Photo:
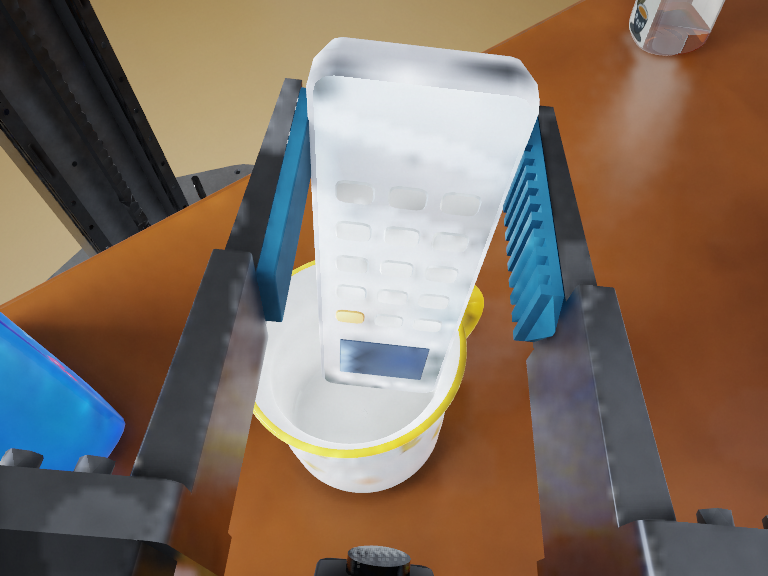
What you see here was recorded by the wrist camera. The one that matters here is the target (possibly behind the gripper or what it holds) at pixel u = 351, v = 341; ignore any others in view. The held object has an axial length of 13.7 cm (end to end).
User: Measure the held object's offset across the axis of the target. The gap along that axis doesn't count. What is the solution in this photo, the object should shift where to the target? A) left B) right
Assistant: A

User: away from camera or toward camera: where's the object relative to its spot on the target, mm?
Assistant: toward camera, 27 mm

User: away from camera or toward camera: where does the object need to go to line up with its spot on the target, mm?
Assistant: away from camera, 27 mm

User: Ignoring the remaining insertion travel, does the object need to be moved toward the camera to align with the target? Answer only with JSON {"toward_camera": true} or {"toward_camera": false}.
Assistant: {"toward_camera": false}

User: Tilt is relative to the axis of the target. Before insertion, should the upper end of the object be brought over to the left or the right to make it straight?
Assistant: left
